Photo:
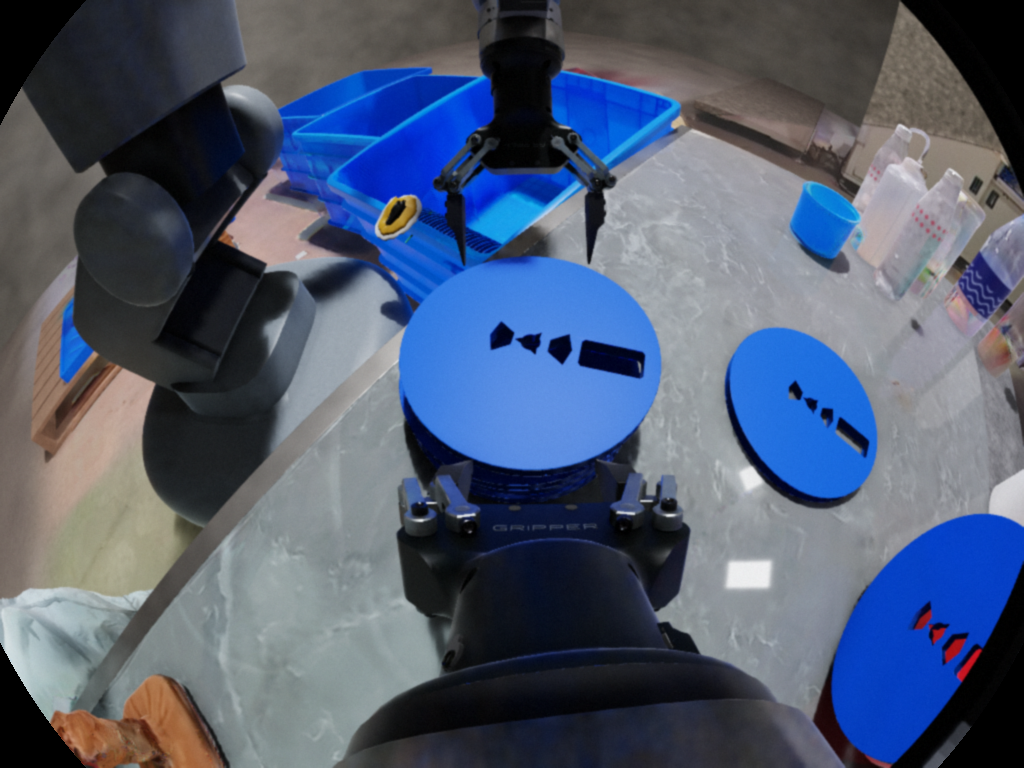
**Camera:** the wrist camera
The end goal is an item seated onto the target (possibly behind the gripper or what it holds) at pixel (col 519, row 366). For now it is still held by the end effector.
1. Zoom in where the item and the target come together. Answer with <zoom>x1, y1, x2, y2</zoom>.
<zoom>260, 230, 700, 670</zoom>
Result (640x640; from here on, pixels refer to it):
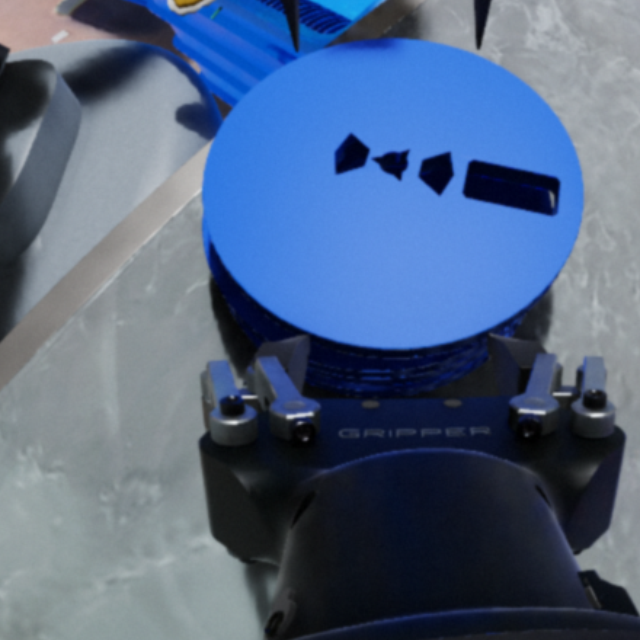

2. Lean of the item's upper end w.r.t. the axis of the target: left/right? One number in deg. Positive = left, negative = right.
0
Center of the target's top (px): [376, 199]
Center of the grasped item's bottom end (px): [393, 178]
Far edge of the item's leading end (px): [390, 53]
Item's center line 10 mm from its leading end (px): [393, 165]
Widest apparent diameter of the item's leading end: 368 px
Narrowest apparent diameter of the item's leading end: 304 px
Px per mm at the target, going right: 2.0
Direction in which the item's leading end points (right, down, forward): [0.03, 0.53, 0.85]
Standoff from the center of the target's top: 17.1 mm
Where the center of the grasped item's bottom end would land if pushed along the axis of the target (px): [393, 198]
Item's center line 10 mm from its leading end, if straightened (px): [393, 164]
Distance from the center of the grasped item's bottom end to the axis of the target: 8.0 mm
